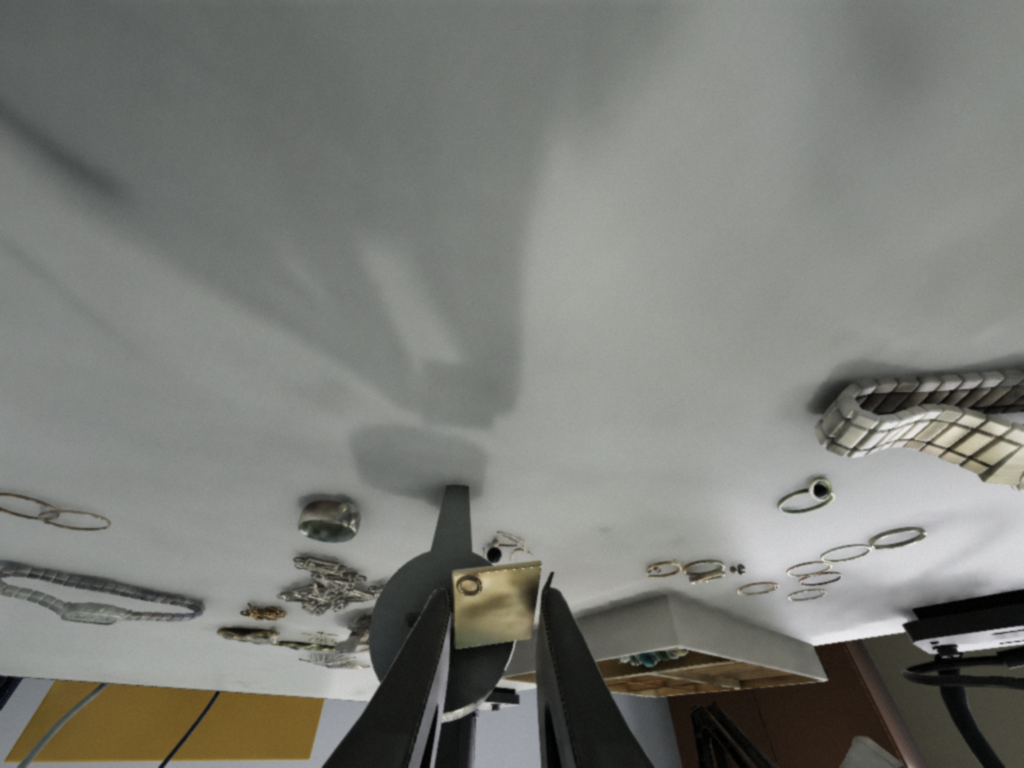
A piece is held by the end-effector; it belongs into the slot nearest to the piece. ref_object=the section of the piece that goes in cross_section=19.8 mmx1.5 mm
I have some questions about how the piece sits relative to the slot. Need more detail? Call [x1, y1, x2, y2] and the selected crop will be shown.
[360, 448, 680, 768]
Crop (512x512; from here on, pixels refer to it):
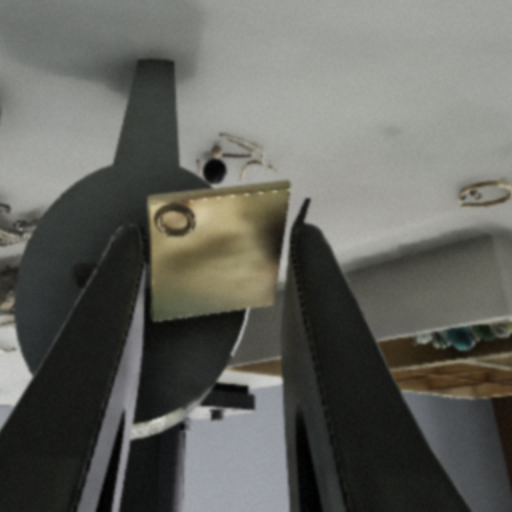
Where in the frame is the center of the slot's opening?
(136, 276)
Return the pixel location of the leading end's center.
(213, 310)
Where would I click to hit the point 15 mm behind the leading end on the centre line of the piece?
(212, 255)
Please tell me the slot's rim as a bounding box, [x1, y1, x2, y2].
[68, 262, 201, 289]
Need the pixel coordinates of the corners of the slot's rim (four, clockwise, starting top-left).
(71, 262), (201, 265), (201, 289), (68, 287)
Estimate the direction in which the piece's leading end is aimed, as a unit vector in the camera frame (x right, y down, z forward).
[-0.01, 0.86, 0.52]
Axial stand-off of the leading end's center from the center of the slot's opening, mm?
Hard to tell when looking along the axis: roughly 0 to 12 mm. A look from the side would help.
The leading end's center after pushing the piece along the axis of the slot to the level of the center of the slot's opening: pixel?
(209, 320)
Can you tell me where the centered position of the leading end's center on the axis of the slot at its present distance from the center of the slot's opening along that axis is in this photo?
(136, 264)
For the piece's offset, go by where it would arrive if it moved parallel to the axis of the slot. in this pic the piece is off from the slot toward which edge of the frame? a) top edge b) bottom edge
b
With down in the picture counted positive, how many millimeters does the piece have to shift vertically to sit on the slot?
-6.0 mm
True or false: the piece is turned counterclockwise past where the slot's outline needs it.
True
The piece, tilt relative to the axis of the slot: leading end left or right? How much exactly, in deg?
Right, 6°
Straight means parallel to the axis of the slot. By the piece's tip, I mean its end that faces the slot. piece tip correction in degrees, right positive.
-6
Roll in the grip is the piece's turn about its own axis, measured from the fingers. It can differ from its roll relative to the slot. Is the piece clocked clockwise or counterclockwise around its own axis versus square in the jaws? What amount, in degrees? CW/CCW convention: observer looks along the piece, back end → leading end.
Counterclockwise, 10°
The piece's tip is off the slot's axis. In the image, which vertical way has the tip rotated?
Down
